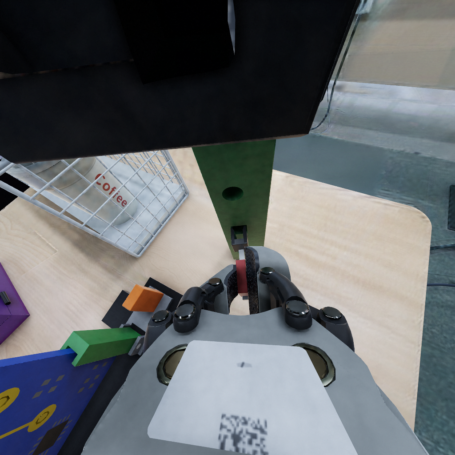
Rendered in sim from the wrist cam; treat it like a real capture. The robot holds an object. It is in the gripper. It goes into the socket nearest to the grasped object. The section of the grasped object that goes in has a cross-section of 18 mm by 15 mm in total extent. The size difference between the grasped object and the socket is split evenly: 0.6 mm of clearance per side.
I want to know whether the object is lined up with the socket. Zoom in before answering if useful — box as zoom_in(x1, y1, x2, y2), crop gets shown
zoom_in(180, 210, 280, 310)
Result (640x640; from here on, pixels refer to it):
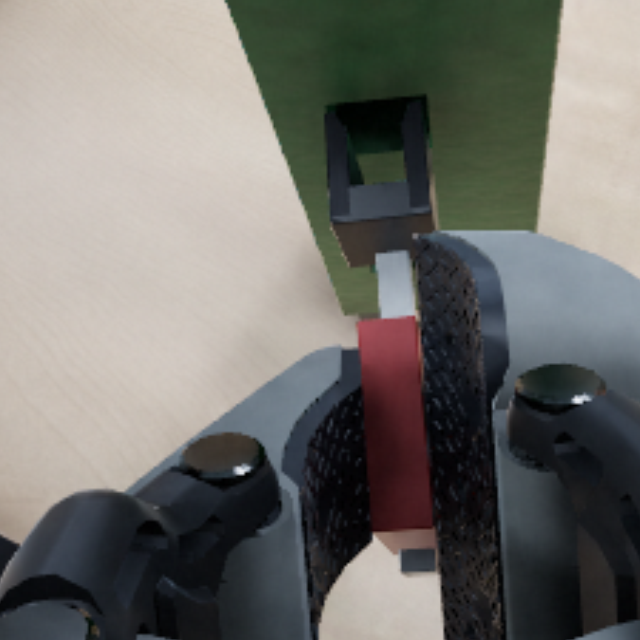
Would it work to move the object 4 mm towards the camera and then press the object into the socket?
Not yet. That move goes the wrong way. Turn the object 3° clockwise, as seen from its tail end. Move the object 4 mm away from the camera. Then slide it straight in.
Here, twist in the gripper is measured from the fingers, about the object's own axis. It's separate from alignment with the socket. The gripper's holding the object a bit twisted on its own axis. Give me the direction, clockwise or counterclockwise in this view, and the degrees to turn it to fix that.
Clockwise, 5°
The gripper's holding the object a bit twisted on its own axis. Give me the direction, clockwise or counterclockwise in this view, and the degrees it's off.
Counterclockwise, 5°
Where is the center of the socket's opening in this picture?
x=380, y=127
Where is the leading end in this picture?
x=379, y=132
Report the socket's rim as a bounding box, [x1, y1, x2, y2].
[324, 94, 432, 156]
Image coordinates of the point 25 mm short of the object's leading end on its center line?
x=391, y=280
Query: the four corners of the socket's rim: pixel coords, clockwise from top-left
x=324, y=104, x=427, y=94, x=432, y=148, x=338, y=156
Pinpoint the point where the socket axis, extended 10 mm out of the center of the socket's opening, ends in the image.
x=384, y=182
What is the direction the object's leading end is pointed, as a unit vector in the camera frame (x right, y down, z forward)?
[-0.04, -0.87, 0.49]
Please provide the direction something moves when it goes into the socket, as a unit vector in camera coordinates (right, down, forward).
[-0.03, -0.88, 0.48]
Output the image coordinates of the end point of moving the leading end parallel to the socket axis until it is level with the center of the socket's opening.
x=378, y=117
